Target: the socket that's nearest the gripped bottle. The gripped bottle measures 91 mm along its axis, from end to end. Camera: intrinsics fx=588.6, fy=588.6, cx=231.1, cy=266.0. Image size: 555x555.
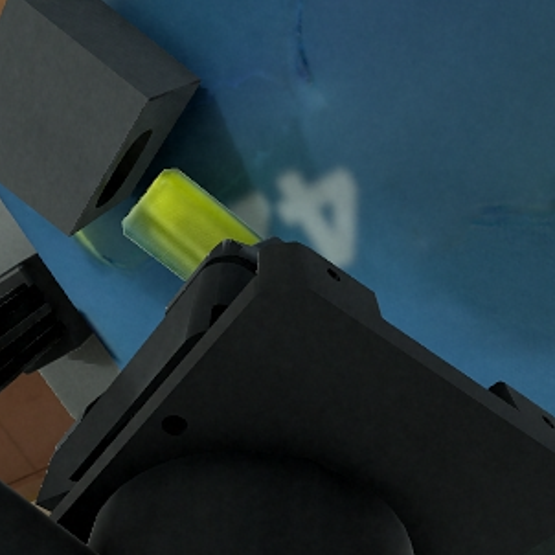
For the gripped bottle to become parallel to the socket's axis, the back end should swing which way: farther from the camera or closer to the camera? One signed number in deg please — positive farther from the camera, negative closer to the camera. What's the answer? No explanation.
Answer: -11

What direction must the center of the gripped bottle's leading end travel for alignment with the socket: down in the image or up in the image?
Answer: Up
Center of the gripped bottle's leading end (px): (142,196)
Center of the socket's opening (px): (123,169)
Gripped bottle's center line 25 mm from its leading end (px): (205,245)
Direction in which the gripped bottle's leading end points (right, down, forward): [-0.77, -0.60, -0.21]
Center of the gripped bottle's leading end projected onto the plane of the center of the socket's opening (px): (117,176)
